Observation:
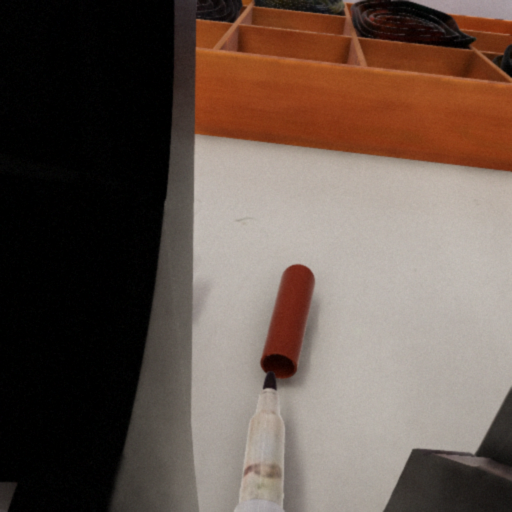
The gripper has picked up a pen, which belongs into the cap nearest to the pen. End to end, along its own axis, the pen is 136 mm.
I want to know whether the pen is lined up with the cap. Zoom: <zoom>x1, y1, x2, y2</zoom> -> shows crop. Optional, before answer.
<zoom>170, 250, 420, 500</zoom>
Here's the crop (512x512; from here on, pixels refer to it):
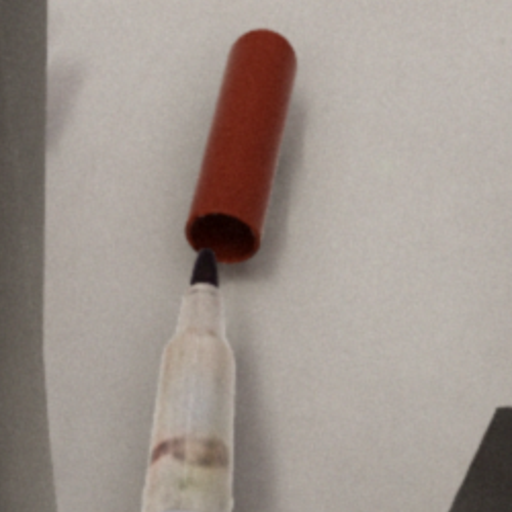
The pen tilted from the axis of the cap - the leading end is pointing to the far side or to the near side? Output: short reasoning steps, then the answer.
Leading end at (206, 250)
20 mm back along its center line: (196, 388)
If it were straight, that would be at (172, 390)
The difference has a component of 6.6 px to the near side
At about 5.33 px/mm, that's 6.6 / 5.33 = 1.2 mm
Its tail end leans asin(1.2 / 20) = 3° that way, so its leading end points to the far side
Answer: far side
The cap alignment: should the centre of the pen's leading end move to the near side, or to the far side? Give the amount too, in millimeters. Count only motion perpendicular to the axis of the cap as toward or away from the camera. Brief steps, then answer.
Leading end at (206, 250), cap at (222, 238)
Gap along the axis ≈ 12.4 mm
Pushed straight in, it lands at (224, 180)
Its miss has a component of 56.7 px to the near side
Scale that way ≈ 5.0 px/mm
Offset = 56.7 / 5.0 = 11.3 mm
Answer: 11.3 mm to the far side
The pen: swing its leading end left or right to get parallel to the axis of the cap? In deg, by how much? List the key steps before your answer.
Leading end at (206, 250)
20 mm back along its center line: (196, 388)
If it were straight, that would be at (172, 390)
The difference has a component of 22.1 px right
At about 9.29 px/mm, that's 22.1 / 9.29 = 2.4 mm
Its tail end leans asin(2.4 / 20) = 7° that way, so its leading end points left
Answer: 7° right
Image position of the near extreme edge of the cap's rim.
(227, 216)
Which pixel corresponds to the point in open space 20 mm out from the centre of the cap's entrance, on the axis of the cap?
(194, 358)
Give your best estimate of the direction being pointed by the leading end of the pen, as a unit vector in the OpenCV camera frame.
[0.08, -0.55, 0.83]
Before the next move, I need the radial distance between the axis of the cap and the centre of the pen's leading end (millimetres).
11.5
